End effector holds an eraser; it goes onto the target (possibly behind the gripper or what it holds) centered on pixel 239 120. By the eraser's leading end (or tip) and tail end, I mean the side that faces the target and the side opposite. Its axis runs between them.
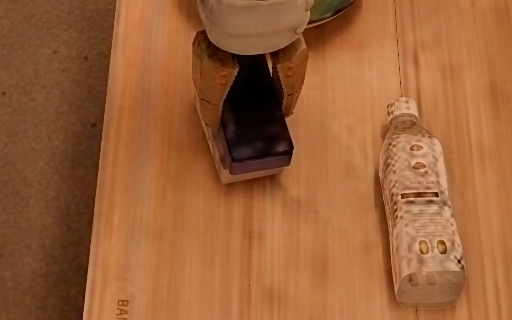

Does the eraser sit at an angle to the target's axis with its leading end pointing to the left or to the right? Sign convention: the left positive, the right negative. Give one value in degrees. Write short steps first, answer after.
Leading end at (244, 115)
20 mm back along its center line: (245, 104)
If it were straight, that would be at (245, 103)
The difference has a component of 0.7 px to the right
At about 1.06 px/mm, that's 0.7 / 1.06 = 0.7 mm
Its tail end leans asin(0.7 / 20) = 2° that way, so its leading end points to the left
=> 2
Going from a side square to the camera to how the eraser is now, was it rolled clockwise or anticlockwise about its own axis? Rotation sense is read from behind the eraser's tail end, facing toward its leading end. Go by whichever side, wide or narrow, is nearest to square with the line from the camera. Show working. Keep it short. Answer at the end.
Across its leading end, its midline runs from (214, 120) to (273, 111)
Square to the camera, that would run from (213, 110) to (274, 120)
So it's rolled about 22° anticlockwise
=> anticlockwise
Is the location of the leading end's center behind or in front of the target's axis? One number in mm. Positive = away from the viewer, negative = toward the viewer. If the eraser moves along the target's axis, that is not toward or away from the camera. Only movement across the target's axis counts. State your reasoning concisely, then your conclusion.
Leading end at (244, 115), target at (239, 120)
Gap along the axis ≈ 12.6 mm
Pushed straight on, it lands at (243, 123)
Its miss has a component of 2.6 px toward the viewer
Scale that way ≈ 0.83 px/mm
Offset = 2.6 / 0.83 = 3.1 mm
=> -3.1
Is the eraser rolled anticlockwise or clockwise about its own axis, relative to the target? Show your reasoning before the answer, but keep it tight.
Across its leading end, its midline runs from (214, 120) to (273, 111)
Matched to the target, that would run from (214, 121) to (273, 110)
So it's rolled about 2° clockwise
=> clockwise
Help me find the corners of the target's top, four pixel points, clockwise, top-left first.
(194, 84), (255, 72), (287, 158), (223, 171)
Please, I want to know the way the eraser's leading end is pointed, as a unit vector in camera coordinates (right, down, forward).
[-0.10, 0.53, 0.85]
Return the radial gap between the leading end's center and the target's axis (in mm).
4.8 mm
